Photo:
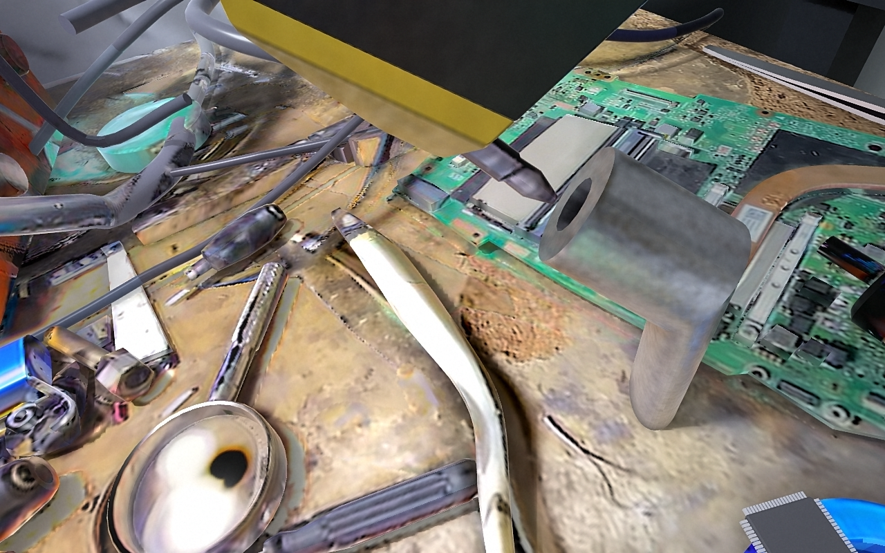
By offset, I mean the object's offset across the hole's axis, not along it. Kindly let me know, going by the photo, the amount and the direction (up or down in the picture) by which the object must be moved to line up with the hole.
Up, 1 mm
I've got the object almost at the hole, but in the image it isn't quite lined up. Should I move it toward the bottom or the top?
top
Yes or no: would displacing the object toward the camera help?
No
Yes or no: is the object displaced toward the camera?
Yes
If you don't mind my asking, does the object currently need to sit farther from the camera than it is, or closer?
farther
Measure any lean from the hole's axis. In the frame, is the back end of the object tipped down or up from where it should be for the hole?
up
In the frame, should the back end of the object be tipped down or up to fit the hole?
down
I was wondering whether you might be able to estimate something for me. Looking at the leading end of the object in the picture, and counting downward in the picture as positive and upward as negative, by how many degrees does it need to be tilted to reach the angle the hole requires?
-6°
